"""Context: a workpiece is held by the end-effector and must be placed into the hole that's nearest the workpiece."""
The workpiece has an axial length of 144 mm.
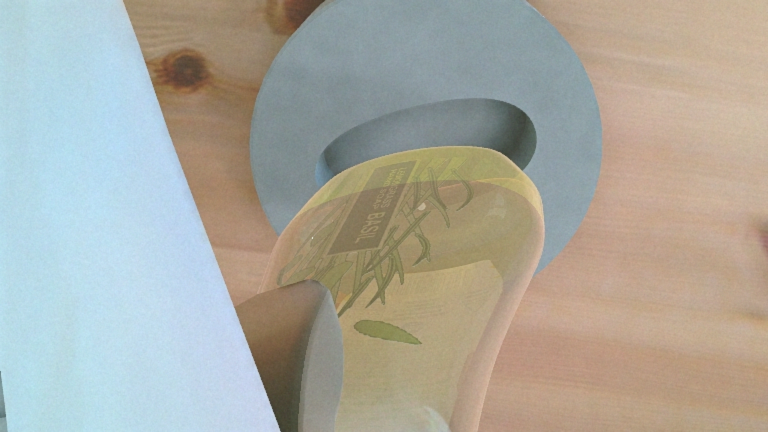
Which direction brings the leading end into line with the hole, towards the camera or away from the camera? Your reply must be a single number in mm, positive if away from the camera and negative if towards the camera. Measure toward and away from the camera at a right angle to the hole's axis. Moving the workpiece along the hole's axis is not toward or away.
-4.4
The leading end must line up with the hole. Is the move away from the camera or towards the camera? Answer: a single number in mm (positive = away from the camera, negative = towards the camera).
-4.4
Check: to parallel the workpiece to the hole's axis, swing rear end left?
No
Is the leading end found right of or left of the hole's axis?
Left
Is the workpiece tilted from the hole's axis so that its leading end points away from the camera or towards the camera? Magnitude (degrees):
Towards, 2.6°
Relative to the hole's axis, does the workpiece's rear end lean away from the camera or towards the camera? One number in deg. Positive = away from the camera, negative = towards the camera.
2.6
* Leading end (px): (422, 202)
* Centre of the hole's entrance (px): (424, 159)
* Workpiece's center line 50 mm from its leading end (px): (389, 282)
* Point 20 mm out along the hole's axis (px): (424, 178)
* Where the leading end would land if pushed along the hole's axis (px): (421, 171)
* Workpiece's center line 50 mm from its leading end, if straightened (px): (423, 275)
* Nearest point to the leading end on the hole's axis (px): (425, 189)
